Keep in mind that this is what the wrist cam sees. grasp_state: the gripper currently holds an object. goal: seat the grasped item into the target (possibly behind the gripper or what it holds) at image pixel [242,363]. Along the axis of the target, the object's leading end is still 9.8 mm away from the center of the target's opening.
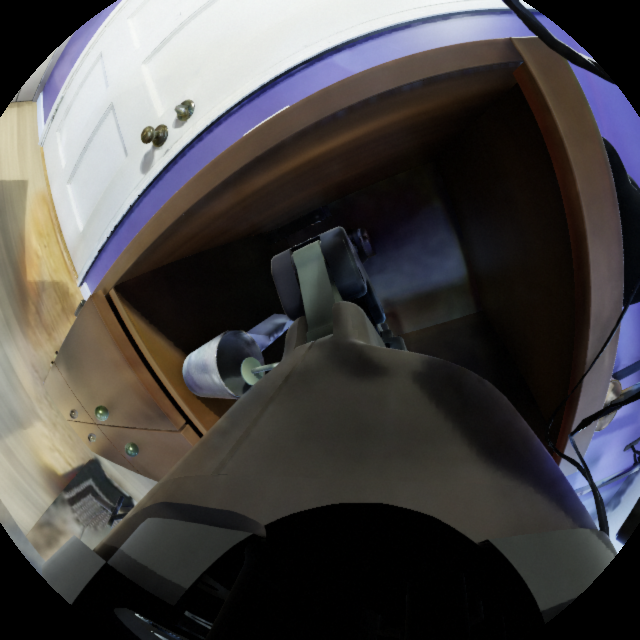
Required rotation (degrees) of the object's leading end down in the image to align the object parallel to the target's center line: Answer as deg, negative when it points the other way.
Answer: 0.4
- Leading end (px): x=251, y=371
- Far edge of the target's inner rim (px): x=262, y=358
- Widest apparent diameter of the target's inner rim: 68 px
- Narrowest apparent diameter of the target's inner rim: 45 px
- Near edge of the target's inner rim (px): x=218, y=368
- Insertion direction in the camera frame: [-0.87, 0.28, 0.41]
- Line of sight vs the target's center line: 46.9°
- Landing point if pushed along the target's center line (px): x=243, y=373
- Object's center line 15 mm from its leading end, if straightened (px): x=263, y=368
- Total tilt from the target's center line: 6.2°
